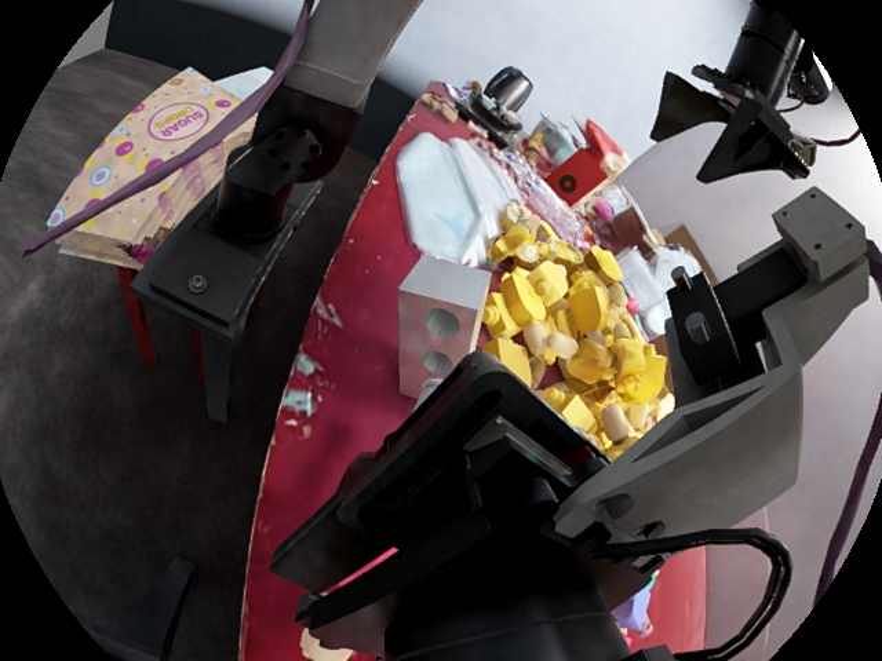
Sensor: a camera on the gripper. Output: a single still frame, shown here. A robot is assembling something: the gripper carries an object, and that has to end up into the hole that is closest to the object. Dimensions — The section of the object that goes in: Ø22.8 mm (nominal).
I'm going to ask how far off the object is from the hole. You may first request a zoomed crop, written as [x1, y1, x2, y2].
[380, 290, 520, 430]
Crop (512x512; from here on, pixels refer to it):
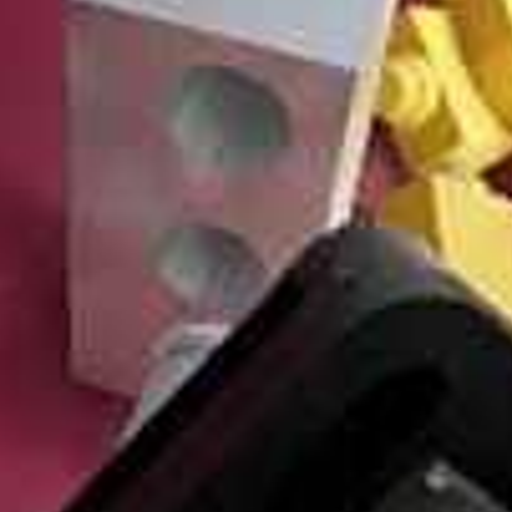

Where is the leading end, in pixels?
x=222, y=363

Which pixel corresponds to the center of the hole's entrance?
x=209, y=266

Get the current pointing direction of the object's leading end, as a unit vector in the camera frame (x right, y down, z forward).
[0.31, -0.63, 0.71]

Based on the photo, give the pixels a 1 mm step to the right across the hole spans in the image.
5.1

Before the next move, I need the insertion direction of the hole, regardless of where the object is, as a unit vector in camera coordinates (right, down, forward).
[0.30, -0.64, 0.71]

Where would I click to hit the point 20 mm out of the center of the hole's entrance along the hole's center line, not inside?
x=175, y=343

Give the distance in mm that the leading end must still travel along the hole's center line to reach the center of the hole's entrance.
25.6 mm

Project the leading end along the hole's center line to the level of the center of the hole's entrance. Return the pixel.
x=263, y=261

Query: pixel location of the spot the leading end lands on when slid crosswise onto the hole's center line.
x=165, y=366

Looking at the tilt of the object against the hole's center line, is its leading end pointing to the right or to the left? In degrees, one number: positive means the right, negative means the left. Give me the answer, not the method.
1

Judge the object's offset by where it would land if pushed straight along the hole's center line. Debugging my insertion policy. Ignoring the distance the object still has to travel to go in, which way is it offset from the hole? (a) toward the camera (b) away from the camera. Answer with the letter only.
a

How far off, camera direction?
7.8 mm too close to the camera.

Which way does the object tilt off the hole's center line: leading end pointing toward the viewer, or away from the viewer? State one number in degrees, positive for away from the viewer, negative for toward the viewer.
0
